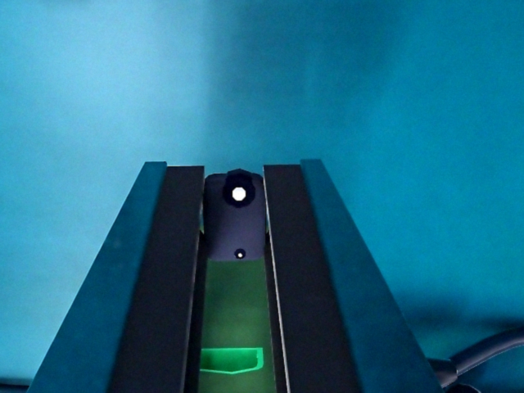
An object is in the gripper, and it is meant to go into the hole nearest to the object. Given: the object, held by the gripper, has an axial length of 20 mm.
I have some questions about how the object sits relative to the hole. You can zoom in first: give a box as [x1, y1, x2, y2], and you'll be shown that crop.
[50, 73, 370, 393]
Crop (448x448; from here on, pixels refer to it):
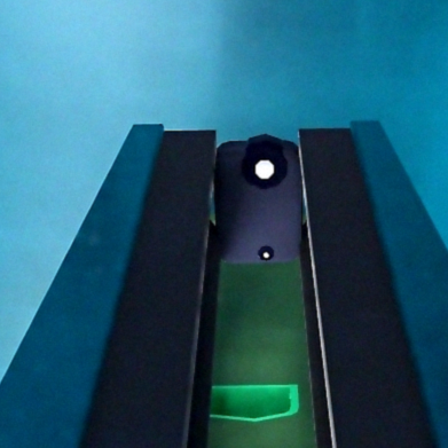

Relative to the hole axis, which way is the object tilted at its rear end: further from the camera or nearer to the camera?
Further

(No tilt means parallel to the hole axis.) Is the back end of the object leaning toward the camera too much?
No

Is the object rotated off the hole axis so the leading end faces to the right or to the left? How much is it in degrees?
1° right

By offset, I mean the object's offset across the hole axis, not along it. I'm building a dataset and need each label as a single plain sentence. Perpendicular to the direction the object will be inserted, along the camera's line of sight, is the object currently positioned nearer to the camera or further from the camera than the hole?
It is positioned further from the camera.

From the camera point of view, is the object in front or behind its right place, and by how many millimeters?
Behind, 2.0 mm
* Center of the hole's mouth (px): (247, 403)
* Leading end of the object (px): (260, 259)
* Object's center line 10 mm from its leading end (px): (259, 199)
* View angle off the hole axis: 40°
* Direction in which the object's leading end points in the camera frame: [0.00, 0.93, 0.36]
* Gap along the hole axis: 30.4 mm
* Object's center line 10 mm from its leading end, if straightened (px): (260, 207)
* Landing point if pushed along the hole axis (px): (259, 393)
